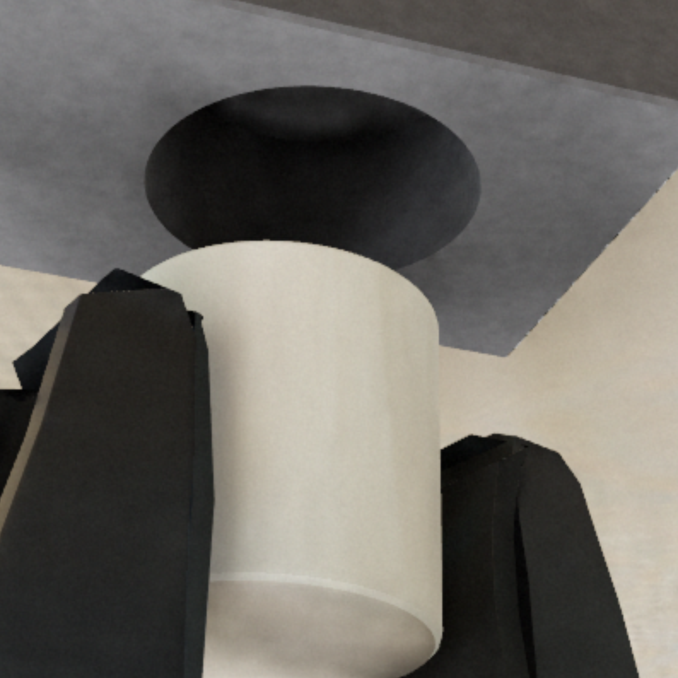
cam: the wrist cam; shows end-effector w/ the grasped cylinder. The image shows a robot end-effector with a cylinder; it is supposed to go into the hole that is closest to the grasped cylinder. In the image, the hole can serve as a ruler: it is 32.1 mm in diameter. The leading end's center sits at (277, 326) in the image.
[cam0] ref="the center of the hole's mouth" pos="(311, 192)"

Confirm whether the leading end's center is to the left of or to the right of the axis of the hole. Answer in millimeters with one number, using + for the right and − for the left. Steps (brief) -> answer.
Leading end at (277, 326), hole at (311, 192)
Gap along the axis ≈ 14.0 mm
Pushed straight in, it lands at (283, 200)
Its miss has a component of 28.2 px to the left
Scale that way ≈ 10.41 px/mm
Offset = 28.2 / 10.41 = 2.7 mm
Final answer: -2.7
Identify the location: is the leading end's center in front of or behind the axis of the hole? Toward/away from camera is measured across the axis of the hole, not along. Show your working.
Leading end at (277, 326), hole at (311, 192)
Gap along the axis ≈ 14.0 mm
Pushed straight in, it lands at (283, 200)
Its miss has a component of 8.9 px away from the viewer
Scale that way ≈ 5.96 px/mm
Offset = 8.9 / 5.96 = 1.5 mm
Final answer: behind
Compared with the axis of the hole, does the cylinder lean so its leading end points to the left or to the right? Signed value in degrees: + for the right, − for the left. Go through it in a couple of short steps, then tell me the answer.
Leading end at (277, 326)
30 mm back along its center line: (261, 644)
If it were straight, that would be at (263, 646)
The difference has a component of 1.9 px to the left
At about 12.3 px/mm, that's 1.9 / 12.3 = 0.2 mm
Its rear end leans asin(0.2 / 30) = 0° that way
Final answer: 0
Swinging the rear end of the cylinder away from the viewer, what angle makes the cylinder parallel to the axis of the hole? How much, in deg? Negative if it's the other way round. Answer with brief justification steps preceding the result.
If it were straight, the cylinder would be seen about 60° from end-on
It's seen about 60° from end-on
Its rear end leans 60 - 60 = 0°
Final answer: 0
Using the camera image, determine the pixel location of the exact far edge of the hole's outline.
(307, 280)
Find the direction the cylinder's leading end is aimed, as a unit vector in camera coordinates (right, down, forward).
[0.05, -0.85, 0.52]
